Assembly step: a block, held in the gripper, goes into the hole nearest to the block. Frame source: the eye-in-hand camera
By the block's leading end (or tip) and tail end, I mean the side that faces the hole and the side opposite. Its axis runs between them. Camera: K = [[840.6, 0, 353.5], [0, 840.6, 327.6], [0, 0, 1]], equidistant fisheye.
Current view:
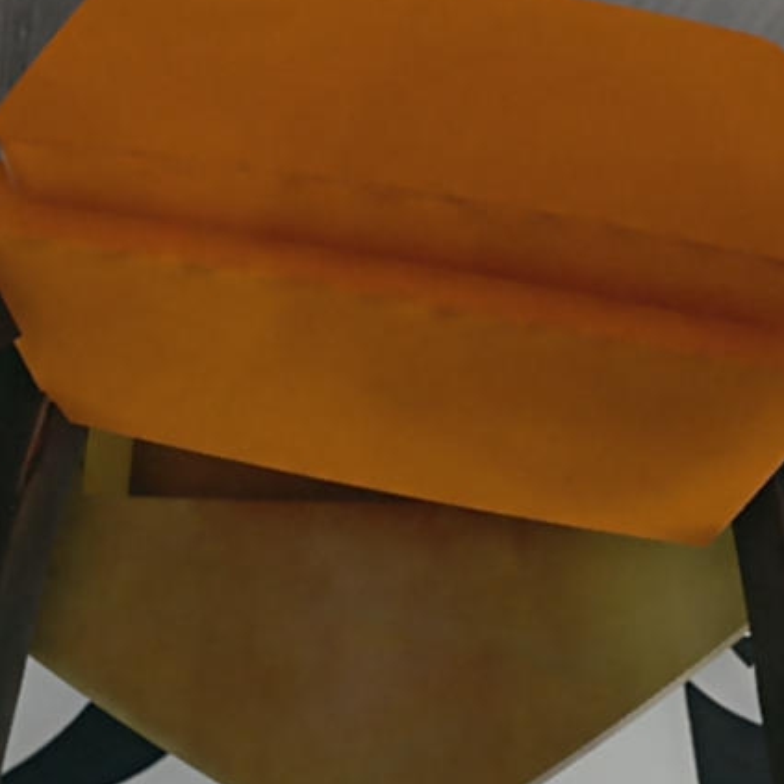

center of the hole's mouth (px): (381, 351)
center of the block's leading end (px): (404, 344)
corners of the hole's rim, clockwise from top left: (118, 221), (631, 228), (674, 494), (82, 494)
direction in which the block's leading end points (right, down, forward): [0.00, 0.60, 0.80]
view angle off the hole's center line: 25°
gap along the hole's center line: 10.8 mm
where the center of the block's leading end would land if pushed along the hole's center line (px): (396, 385)
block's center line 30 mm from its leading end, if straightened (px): (437, 164)
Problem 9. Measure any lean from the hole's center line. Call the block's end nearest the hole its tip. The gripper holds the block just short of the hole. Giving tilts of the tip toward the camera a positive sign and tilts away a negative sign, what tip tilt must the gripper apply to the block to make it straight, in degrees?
-10°
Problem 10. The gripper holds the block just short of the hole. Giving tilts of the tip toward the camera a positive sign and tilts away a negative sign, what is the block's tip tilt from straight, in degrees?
+10°
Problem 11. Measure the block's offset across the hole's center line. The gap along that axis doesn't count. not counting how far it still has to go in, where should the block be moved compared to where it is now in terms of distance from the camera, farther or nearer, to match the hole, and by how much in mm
farther, 3.9 mm
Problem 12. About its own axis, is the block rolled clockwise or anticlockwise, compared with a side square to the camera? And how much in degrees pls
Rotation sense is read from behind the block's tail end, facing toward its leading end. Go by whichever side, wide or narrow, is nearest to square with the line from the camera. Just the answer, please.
clockwise, 7°
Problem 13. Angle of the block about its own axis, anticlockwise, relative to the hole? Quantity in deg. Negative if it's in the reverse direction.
-13
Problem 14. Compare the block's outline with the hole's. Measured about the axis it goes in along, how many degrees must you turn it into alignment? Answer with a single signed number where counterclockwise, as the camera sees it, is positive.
+13 degrees
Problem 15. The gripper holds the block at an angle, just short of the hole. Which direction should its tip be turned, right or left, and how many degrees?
Left, 3 degrees
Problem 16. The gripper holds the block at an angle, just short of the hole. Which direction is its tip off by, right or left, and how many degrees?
Right, 3 degrees
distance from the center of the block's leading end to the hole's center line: 4.6 mm
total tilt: 10°
